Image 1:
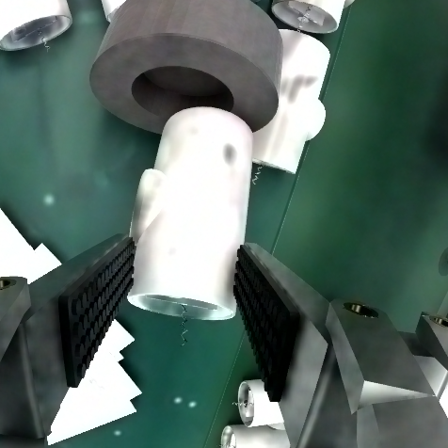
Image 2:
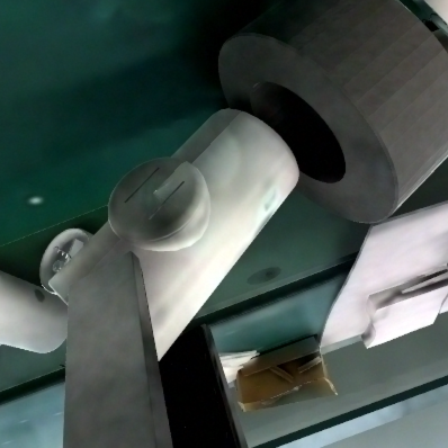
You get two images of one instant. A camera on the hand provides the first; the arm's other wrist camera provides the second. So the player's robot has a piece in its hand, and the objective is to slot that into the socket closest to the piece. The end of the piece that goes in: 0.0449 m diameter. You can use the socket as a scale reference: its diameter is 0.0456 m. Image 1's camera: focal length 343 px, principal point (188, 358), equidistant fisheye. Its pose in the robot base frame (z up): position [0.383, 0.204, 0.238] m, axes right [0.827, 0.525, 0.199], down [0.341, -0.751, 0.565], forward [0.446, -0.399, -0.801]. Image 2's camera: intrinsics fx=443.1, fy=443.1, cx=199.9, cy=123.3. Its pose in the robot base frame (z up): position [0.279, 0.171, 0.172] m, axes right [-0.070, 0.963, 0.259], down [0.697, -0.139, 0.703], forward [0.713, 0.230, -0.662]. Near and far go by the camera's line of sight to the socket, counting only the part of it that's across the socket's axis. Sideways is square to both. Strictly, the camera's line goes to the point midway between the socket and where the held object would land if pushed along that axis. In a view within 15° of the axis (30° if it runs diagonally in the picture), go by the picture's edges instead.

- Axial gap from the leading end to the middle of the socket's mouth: 4.3 mm
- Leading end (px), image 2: (256, 146)
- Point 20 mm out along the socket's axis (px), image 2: (254, 167)
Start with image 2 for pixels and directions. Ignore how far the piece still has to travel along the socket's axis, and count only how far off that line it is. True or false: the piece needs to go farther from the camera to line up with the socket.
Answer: False
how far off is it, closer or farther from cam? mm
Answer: farther, 27.0 mm
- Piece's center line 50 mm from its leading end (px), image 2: (177, 236)
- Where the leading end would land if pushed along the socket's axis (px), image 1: (210, 127)
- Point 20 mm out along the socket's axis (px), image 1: (174, 132)
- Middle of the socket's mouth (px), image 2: (294, 133)
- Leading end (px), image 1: (209, 133)
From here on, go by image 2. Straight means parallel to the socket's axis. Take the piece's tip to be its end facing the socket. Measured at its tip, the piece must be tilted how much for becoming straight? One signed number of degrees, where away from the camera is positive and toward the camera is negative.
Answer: -7.0°
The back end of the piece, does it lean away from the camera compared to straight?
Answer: No
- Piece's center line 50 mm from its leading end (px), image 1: (195, 217)
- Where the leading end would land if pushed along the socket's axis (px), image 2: (263, 140)
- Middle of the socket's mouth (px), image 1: (182, 97)
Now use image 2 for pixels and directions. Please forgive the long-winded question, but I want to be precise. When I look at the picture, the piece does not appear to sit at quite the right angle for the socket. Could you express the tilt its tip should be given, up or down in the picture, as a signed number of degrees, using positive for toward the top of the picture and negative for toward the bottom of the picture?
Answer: -7.7°
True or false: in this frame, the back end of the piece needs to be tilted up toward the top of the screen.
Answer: True
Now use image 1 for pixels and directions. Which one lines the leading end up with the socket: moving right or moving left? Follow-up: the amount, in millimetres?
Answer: Left, 15.8 mm
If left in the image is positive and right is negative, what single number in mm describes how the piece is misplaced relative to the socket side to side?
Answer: -15.8 mm
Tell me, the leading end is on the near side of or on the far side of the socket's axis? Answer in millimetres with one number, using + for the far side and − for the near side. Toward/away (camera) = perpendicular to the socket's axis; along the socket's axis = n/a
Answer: +22.6
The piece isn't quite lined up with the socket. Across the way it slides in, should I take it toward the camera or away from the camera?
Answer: toward
